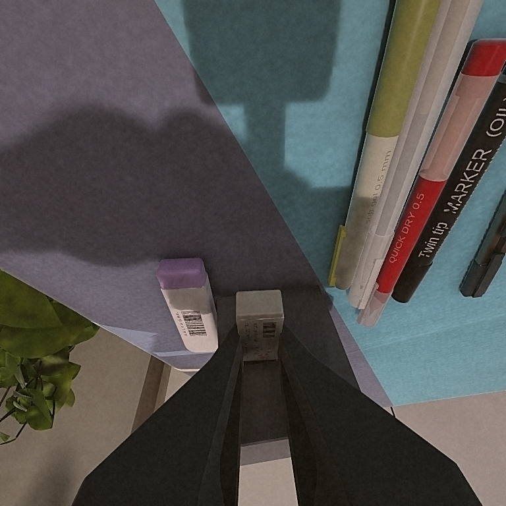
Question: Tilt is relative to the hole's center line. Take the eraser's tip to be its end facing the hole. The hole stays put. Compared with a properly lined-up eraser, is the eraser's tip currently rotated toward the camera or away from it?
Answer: The tip is rotated 8° away from the camera.
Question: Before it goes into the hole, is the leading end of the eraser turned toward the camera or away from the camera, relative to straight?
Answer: away
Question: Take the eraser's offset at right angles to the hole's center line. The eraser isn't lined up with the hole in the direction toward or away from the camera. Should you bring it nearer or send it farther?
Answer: Farther
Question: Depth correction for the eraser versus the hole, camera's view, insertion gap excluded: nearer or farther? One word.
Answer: farther
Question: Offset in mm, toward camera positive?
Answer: 2.1 mm
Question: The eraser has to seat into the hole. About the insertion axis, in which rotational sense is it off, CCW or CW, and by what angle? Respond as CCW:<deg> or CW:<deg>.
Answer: CW:5
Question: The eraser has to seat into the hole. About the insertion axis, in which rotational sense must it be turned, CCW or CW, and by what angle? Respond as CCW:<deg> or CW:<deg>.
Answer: CCW:5
